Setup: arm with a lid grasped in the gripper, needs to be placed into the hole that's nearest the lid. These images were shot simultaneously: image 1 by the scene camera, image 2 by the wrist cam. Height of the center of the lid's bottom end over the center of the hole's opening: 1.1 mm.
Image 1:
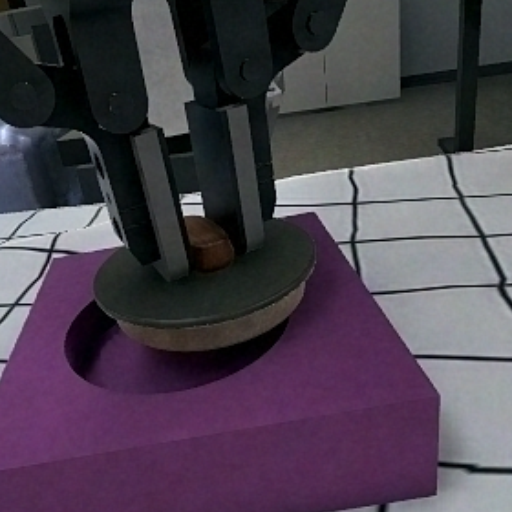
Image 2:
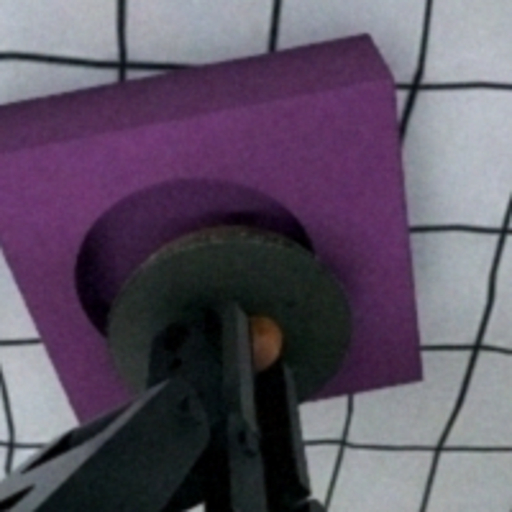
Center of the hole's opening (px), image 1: (176, 316)
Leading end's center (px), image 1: (209, 295)
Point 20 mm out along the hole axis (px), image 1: (161, 250)
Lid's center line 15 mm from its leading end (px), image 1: (199, 247)
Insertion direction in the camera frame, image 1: [0.17, 0.88, 0.44]
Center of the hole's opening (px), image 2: (198, 281)
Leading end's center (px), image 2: (229, 308)
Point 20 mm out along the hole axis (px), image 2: (197, 336)
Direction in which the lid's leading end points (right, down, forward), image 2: [-0.08, -0.48, 0.87]
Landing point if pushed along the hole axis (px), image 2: (229, 305)
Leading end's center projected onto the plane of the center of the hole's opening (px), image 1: (210, 298)
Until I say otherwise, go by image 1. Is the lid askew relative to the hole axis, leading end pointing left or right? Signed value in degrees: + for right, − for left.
0
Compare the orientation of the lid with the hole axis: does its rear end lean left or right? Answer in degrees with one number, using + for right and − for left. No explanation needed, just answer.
0
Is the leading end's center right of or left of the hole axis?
Right
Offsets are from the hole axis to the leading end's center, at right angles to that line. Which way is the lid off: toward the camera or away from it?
Away from the camera, 5.5 mm.
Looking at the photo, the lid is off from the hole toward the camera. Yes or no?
No
